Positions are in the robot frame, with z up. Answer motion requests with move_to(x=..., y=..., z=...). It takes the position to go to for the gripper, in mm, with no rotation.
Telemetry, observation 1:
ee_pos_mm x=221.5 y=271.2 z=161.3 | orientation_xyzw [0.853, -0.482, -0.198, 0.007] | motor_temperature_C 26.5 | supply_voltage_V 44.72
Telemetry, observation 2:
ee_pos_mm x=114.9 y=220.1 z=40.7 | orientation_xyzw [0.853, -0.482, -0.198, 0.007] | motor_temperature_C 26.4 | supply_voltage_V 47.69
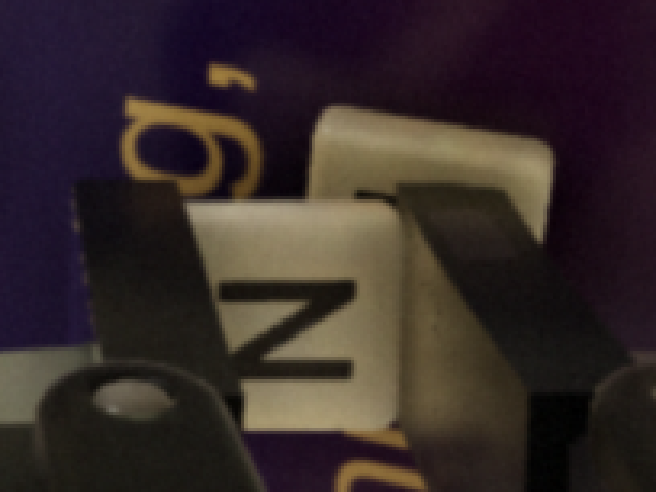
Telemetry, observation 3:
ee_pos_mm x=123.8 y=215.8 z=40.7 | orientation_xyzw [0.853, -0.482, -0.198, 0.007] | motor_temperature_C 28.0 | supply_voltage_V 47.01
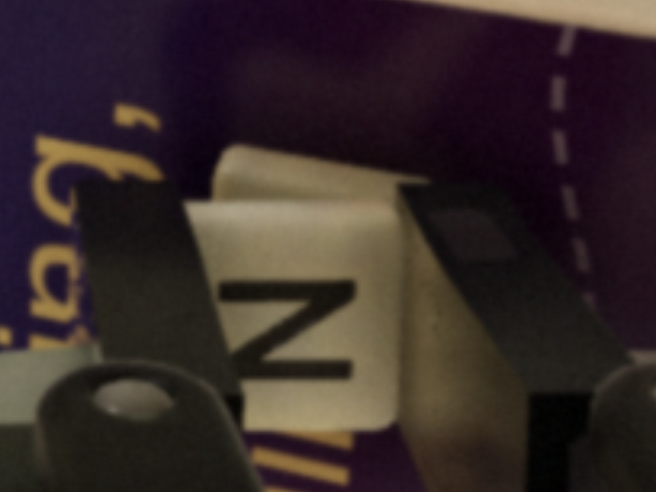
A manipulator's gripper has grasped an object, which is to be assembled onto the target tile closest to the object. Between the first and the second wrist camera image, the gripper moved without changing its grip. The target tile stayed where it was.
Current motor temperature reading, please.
28.0 C
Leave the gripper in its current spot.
move_to(x=123.8, y=215.8, z=40.7)
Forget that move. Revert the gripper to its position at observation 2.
move_to(x=114.9, y=220.1, z=40.7)
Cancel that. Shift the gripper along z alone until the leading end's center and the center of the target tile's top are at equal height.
move_to(x=123.8, y=215.8, z=34.5)
